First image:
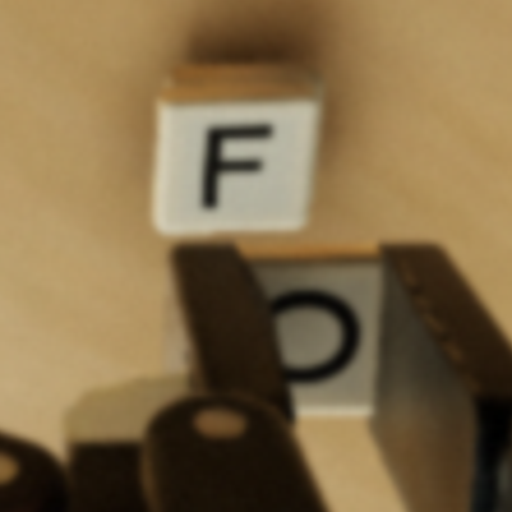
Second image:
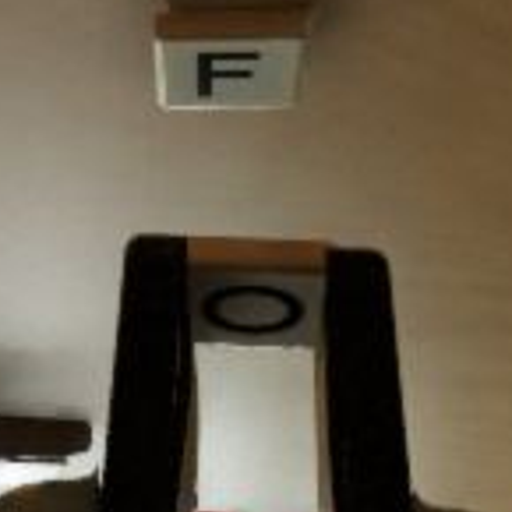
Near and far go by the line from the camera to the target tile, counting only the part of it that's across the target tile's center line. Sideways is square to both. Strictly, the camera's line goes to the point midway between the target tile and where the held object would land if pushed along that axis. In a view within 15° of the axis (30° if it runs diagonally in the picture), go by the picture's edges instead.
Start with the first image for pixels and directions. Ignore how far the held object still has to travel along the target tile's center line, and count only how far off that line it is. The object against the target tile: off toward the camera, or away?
away

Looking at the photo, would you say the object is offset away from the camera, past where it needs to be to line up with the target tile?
Yes

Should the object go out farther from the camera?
No

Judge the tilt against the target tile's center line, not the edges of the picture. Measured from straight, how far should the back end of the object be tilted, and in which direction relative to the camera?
10.8°, away from the camera

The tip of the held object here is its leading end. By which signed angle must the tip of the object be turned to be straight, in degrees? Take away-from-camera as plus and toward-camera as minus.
-10.8°
